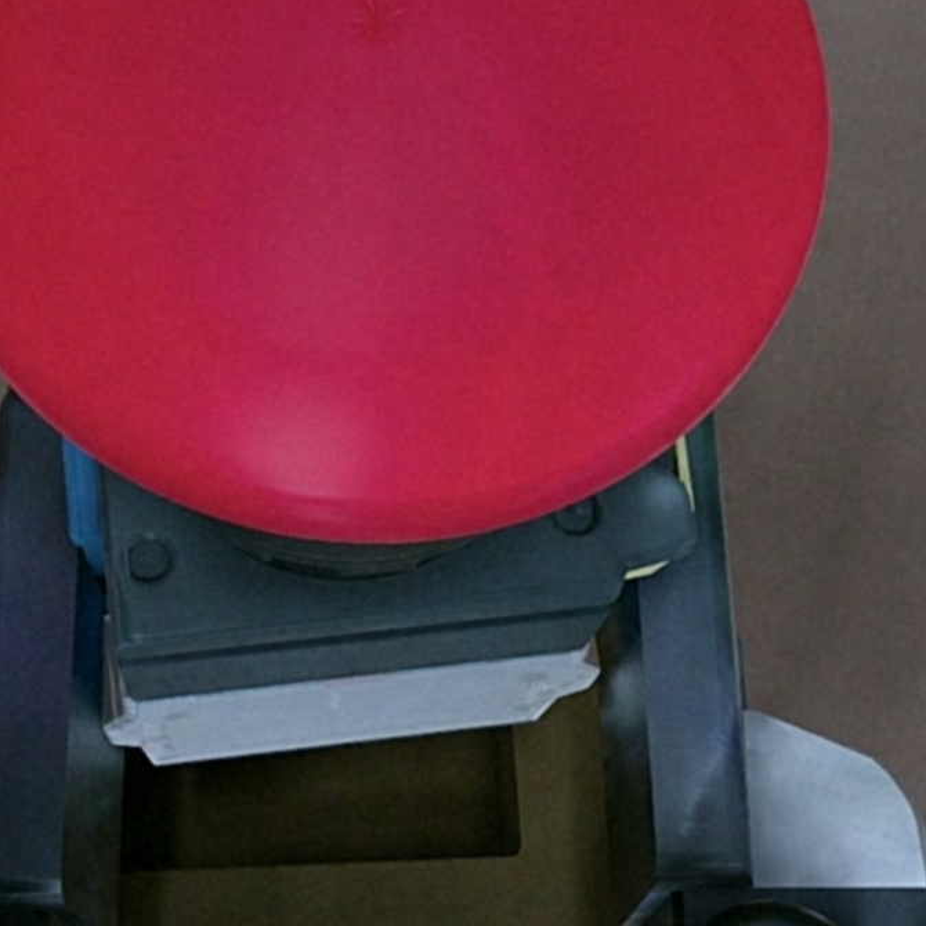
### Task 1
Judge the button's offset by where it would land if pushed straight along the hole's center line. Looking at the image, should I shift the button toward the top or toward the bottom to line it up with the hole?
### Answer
Shift it toward the bottom of the image.
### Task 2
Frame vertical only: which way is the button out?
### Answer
Toward the top
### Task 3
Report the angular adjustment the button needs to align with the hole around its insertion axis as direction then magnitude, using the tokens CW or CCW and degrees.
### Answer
CW 4.7
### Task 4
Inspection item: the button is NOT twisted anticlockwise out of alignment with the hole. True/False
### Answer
False
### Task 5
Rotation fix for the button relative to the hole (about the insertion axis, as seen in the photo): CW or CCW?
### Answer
CW
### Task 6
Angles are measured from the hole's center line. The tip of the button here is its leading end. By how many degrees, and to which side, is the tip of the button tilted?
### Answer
2.1° to the right
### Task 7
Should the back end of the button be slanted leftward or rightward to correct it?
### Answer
It should be slanted rightward.
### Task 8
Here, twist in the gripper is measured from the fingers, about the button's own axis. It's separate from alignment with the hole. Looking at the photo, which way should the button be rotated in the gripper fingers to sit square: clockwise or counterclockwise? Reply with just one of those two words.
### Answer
clockwise
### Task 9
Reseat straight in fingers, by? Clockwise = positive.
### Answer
+6.6°
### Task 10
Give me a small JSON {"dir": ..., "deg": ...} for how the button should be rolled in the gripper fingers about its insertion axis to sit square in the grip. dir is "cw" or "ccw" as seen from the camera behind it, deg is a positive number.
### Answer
{"dir": "cw", "deg": 6.6}
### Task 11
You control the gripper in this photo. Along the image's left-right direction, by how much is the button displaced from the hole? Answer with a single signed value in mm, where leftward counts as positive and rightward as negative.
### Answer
-1 mm
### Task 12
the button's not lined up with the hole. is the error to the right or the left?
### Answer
to the right
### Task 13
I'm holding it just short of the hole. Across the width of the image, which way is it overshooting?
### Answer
To the right.
